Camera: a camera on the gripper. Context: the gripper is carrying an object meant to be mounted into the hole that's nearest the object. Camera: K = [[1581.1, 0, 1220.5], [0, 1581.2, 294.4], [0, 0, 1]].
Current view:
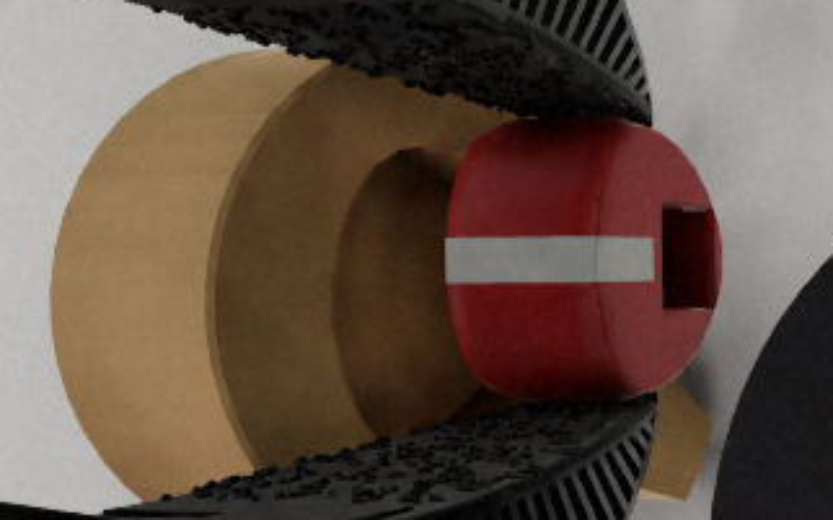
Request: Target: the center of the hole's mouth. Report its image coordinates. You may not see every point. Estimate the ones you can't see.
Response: (458, 300)
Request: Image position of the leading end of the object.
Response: (518, 260)
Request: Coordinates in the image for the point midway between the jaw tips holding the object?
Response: (610, 260)
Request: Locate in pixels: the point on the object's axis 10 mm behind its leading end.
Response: (597, 259)
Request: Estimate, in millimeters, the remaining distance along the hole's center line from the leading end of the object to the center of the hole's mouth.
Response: 13.0 mm
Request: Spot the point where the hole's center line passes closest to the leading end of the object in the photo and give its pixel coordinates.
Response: (539, 301)
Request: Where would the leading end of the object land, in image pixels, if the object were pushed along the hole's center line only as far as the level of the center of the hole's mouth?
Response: (437, 260)
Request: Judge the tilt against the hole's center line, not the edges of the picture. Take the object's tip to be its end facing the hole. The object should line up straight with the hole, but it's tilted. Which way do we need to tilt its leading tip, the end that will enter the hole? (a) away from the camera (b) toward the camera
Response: a
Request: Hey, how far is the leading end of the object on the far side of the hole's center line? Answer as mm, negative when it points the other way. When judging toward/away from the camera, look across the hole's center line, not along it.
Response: -3.1
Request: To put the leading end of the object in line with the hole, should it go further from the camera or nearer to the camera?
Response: Further
